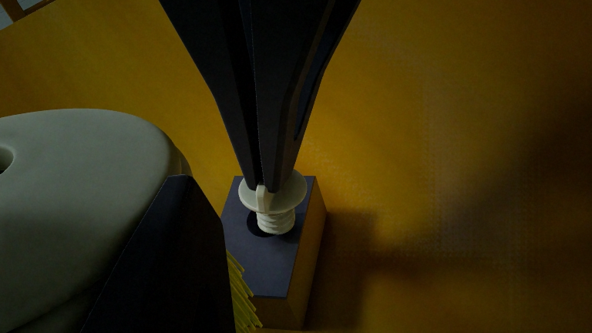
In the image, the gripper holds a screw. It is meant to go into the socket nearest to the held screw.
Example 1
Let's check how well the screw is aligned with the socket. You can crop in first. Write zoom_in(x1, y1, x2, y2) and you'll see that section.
zoom_in(220, 160, 350, 290)
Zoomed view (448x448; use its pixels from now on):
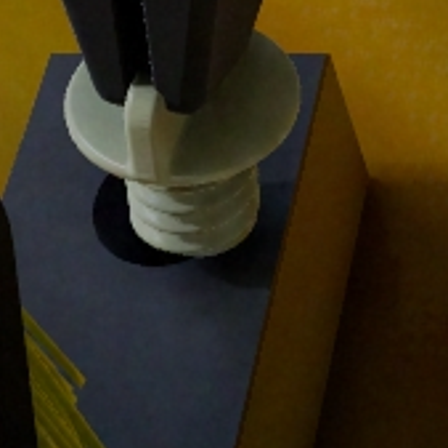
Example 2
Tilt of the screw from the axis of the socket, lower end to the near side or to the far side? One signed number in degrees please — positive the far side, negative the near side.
-2
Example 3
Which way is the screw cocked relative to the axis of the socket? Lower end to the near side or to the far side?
Near side
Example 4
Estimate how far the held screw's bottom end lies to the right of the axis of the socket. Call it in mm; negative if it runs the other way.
1.5
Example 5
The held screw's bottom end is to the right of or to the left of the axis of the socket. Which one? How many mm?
Right, 1.5 mm
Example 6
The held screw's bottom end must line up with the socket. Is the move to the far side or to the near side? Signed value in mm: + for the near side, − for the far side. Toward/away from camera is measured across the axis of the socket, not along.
-5.5
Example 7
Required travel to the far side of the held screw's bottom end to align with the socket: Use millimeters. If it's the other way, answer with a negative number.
5.5
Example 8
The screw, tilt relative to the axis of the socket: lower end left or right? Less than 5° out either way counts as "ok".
Left
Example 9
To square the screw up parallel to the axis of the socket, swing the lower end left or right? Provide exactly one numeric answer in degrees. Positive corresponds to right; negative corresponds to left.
11
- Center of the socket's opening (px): (168, 200)
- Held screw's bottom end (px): (194, 217)
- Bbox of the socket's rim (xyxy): [92, 137, 246, 266]
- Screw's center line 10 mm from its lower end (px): (185, 138)
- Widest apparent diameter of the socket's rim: 160 px
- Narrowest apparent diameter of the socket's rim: 121 px
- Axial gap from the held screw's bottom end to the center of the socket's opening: 2.8 mm
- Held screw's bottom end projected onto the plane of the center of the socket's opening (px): (202, 235)
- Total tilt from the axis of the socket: 11°
